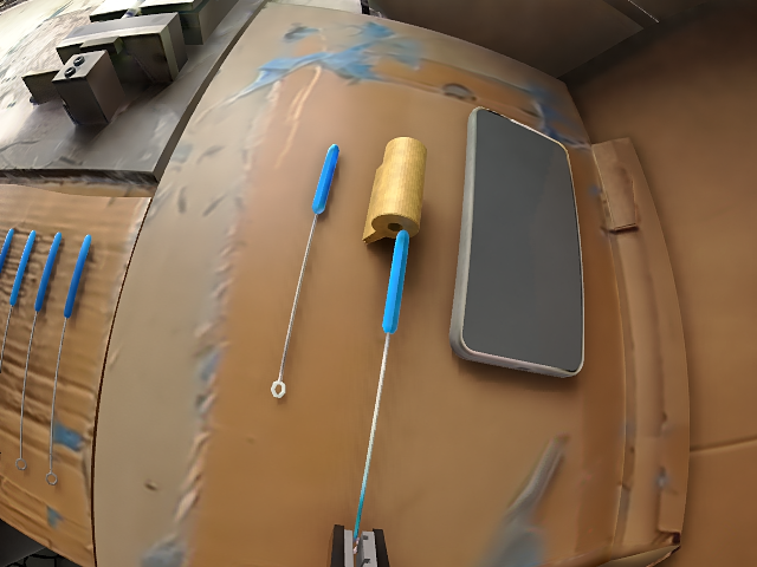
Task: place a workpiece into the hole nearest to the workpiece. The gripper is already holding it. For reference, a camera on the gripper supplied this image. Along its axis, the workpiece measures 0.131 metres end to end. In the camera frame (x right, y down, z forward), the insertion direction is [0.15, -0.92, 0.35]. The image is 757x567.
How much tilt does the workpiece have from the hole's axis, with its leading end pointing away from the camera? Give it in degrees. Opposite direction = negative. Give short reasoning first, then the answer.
If it were straight, the workpiece would be seen about 60° from end-on
It's seen about 58° from end-on
Its back end leans 60 - 58 = 2° nearer to the camera, so its leading end points further from the camera
Final answer: +2
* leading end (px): (403, 231)
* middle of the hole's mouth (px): (394, 227)
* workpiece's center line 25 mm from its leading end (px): (396, 284)
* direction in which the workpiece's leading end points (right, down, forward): [0.16, -0.91, 0.38]
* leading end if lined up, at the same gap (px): (394, 229)
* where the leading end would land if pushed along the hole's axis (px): (404, 228)
